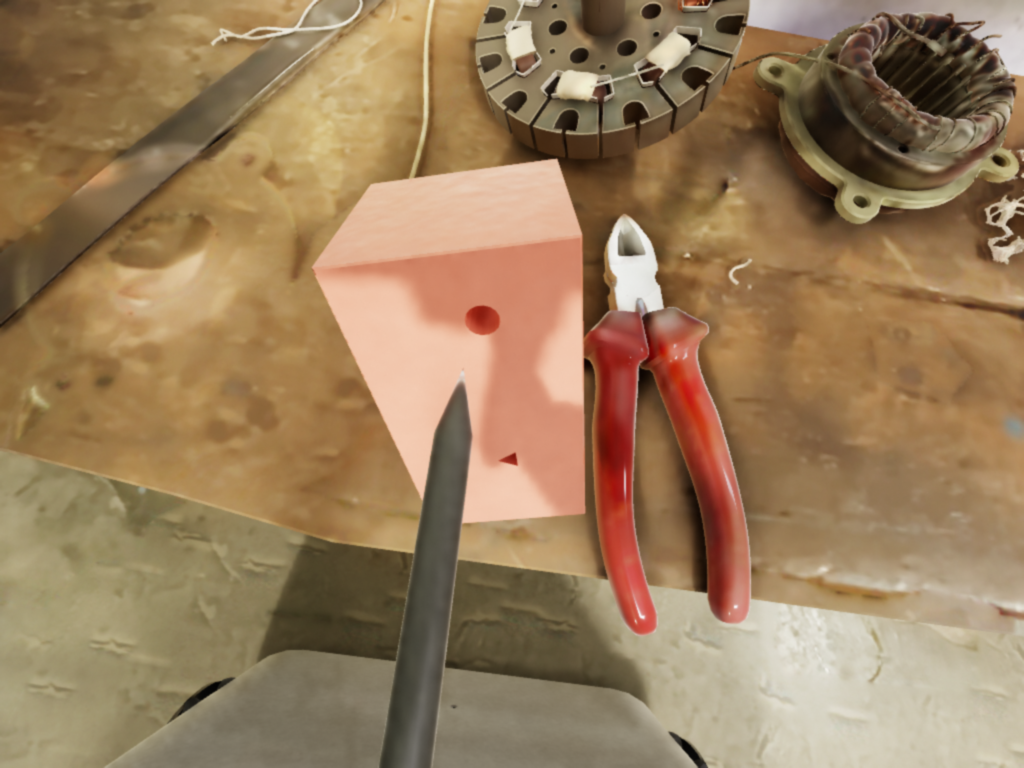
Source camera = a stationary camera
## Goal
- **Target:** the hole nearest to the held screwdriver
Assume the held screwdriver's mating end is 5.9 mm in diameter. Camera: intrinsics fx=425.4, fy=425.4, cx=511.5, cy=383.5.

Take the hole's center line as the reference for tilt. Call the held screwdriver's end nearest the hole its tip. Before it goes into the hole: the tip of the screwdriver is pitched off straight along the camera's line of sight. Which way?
Toward the lens

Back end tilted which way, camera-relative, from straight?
Away from the camera.

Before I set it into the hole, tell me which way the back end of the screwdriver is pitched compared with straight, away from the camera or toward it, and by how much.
Away from the camera by 21°

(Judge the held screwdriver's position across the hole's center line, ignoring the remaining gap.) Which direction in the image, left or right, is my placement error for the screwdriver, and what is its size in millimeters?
Left, 3 mm

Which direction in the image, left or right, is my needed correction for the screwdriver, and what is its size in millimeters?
Right, 3 mm

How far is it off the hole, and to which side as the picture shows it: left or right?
3 mm to the left

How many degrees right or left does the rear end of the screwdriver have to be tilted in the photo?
2° right.

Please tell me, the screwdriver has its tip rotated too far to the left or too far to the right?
Too far to the right.

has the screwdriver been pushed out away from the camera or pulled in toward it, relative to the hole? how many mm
pulled in toward the camera, 1 mm

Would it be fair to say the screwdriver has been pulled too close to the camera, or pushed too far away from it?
pulled
